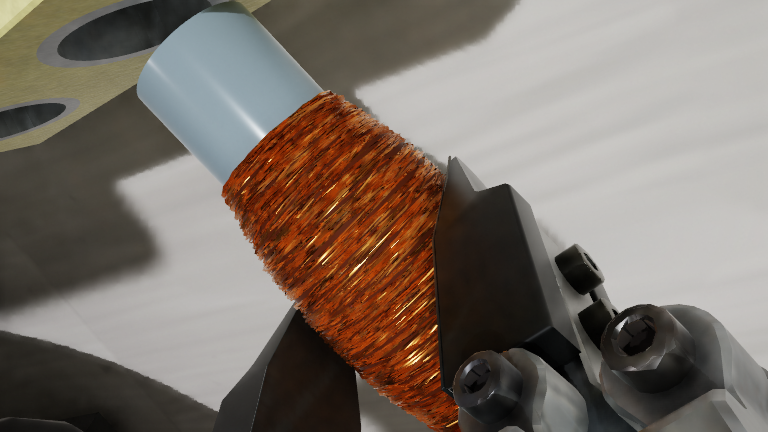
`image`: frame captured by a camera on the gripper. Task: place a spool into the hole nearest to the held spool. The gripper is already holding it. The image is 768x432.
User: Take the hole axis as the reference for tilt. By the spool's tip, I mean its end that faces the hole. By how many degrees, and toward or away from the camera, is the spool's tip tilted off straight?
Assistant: 11 degrees, away from the camera.
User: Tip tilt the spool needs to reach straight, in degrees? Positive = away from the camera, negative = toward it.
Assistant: -11°
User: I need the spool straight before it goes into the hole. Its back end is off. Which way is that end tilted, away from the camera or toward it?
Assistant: Toward the camera.
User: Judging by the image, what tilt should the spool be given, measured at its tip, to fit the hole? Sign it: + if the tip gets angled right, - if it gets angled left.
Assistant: 19°
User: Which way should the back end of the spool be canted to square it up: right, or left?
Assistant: It should be canted left.
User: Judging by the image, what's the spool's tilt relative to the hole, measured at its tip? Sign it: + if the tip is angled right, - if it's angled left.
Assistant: -19°
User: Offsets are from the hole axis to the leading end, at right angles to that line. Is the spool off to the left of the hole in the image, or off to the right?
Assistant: It's off to the right.
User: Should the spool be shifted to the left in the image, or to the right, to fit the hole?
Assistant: It should be shifted to the left.
